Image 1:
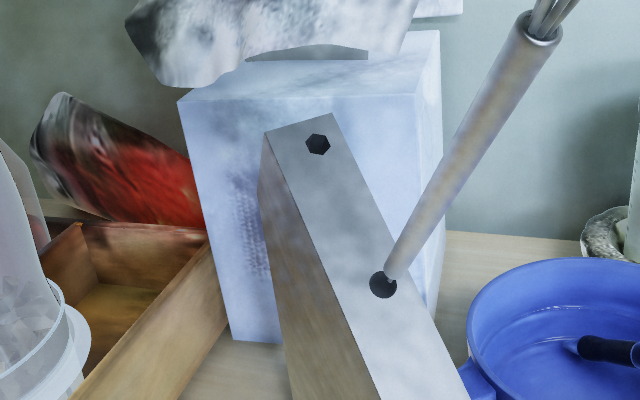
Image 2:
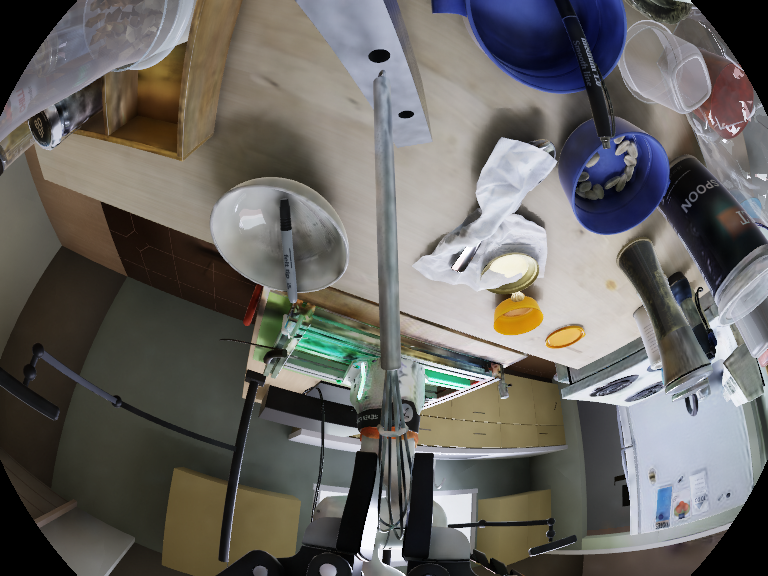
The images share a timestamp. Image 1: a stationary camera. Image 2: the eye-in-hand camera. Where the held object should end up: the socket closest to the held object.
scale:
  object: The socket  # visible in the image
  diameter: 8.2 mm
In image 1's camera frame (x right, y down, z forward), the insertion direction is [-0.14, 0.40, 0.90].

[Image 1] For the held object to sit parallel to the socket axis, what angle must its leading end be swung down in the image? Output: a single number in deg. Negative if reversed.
-1.0
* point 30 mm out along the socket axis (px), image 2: x=386, y=119
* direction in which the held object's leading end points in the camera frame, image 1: [-0.08, 0.42, 0.90]

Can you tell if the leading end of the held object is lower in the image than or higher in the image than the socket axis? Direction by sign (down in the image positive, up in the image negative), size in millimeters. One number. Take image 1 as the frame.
-0.1
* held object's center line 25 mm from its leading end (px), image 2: x=383, y=126
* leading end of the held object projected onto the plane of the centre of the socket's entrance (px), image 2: x=379, y=55
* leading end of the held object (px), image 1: x=390, y=275
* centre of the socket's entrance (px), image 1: x=383, y=284
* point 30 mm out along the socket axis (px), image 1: x=412, y=249
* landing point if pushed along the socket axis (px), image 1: x=383, y=284
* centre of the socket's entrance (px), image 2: x=379, y=56
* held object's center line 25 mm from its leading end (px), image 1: x=410, y=242
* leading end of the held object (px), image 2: x=381, y=71
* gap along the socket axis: 8.3 mm
